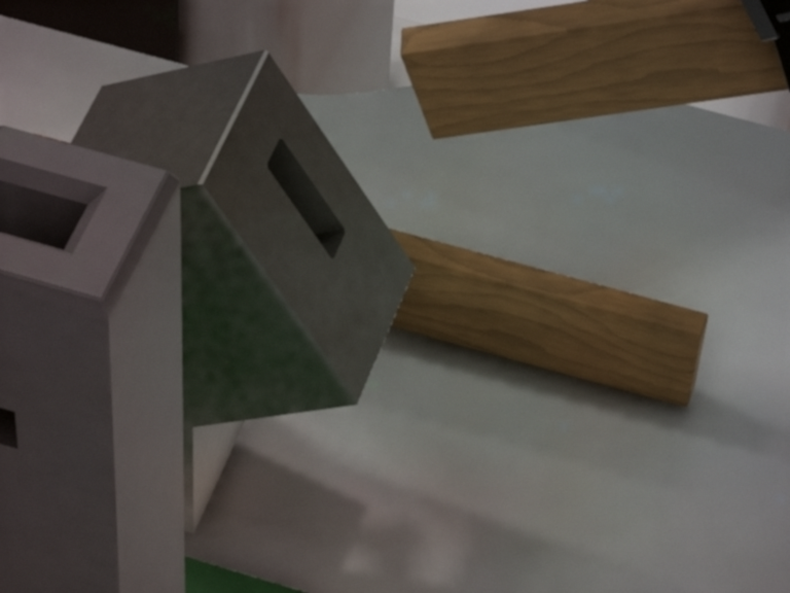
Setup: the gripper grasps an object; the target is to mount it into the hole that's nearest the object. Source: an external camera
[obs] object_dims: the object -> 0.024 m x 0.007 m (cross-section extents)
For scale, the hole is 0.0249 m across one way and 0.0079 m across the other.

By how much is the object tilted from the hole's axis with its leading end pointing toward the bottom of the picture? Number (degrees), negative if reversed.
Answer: -3
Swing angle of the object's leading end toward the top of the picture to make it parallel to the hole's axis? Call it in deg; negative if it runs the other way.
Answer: -3
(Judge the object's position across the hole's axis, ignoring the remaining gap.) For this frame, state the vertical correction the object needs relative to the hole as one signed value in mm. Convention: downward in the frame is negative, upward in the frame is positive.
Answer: -16.5 mm
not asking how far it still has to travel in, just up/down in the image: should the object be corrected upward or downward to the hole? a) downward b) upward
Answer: a
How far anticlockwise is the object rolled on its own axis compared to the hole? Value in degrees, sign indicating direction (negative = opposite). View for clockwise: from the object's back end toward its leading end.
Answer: 10
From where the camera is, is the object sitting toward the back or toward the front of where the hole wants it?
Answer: front
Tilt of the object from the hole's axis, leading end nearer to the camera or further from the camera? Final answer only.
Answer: Nearer
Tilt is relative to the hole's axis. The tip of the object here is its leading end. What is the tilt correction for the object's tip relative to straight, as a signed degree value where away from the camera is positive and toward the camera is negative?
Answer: +21°
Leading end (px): [416, 84]
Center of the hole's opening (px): [306, 198]
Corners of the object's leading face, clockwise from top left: [400, 25], [433, 112], [432, 142], [399, 55]
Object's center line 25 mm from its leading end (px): [553, 64]
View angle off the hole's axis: 55°
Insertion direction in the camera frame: [-0.82, 0.13, 0.55]
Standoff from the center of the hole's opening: 30.1 mm
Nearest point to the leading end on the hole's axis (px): [442, 173]
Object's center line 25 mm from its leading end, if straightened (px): [535, 60]
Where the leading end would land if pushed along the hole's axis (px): [281, 112]
